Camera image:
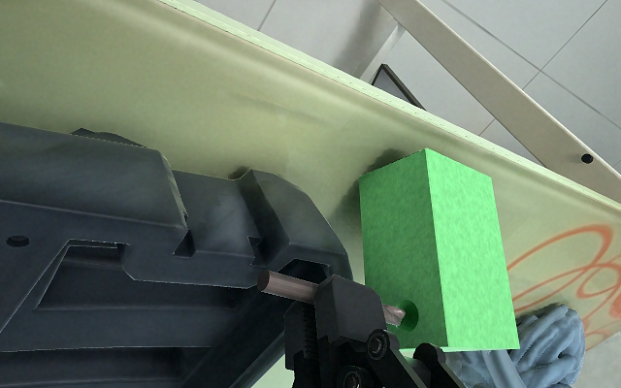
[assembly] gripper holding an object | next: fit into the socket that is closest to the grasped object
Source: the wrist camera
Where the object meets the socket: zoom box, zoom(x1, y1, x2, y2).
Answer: zoom(370, 270, 470, 370)
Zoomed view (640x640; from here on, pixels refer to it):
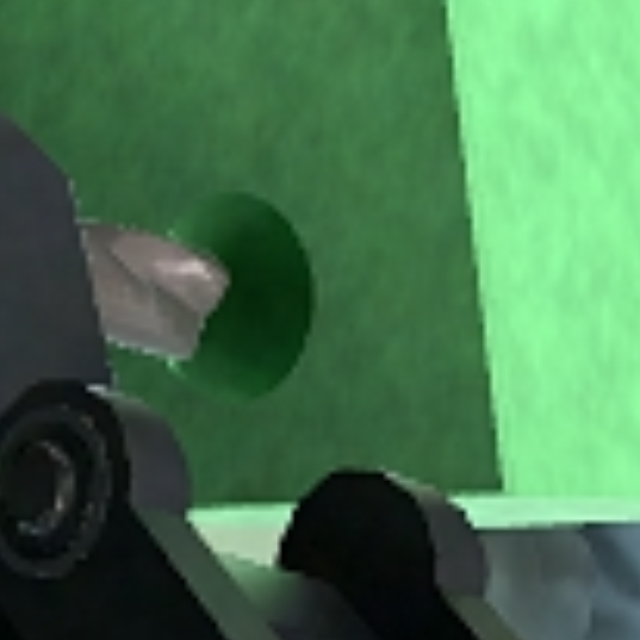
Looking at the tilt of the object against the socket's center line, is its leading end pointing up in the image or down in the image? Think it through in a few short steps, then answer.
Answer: Leading end at (209, 307)
10 mm back along its center line: (71, 269)
If it were straight, that would be at (75, 295)
The difference has a component of 25.7 px up in the image
At about 21.52 px/mm, that's 25.7 / 21.52 = 1.2 mm
Its rear end leans asin(1.2 / 10) = 7° that way, so its leading end points down in the image
Final answer: down
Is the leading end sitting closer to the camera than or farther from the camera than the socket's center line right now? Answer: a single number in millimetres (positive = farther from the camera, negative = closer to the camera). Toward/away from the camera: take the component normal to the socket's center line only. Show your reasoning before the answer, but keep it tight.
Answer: Leading end at (209, 307), socket at (230, 297)
Gap along the axis ≈ 5.1 mm
Pushed straight in, it lands at (273, 312)
Its miss has a component of 43.4 px closer to the camera
Scale that way ≈ 15.73 px/mm
Offset = 43.4 / 15.73 = 2.8 mm
Final answer: -2.8
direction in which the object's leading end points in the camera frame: [0.77, 0.33, 0.55]
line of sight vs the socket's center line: 38°
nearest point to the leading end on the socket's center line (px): (166, 291)
